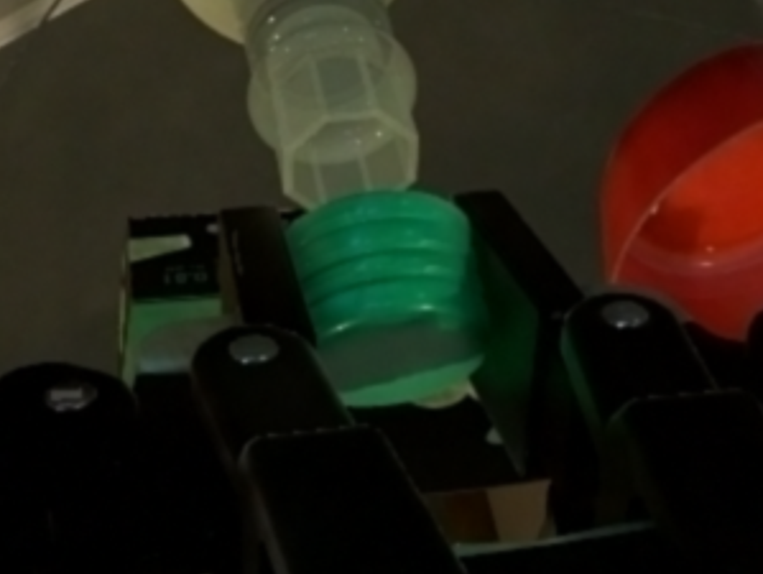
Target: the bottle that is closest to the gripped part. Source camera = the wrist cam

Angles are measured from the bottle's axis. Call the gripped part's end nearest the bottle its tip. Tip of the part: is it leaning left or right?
Right.
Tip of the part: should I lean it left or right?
Left.
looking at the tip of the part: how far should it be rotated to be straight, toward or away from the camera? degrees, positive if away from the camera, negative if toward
+14°
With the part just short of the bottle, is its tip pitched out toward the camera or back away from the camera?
Out toward the camera
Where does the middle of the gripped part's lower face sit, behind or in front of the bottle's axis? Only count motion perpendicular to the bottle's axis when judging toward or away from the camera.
in front
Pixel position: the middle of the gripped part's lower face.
[371, 243]
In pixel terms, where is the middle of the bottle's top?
[350, 165]
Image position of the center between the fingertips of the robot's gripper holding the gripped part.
[362, 265]
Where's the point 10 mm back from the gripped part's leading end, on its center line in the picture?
[382, 311]
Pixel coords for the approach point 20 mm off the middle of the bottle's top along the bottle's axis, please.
[375, 266]
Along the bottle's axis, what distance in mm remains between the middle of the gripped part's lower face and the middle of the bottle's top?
18.3 mm
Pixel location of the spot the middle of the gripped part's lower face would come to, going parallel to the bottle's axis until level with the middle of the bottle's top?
[348, 152]
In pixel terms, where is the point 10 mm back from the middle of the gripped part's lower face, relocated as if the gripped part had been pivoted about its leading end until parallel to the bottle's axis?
[384, 299]
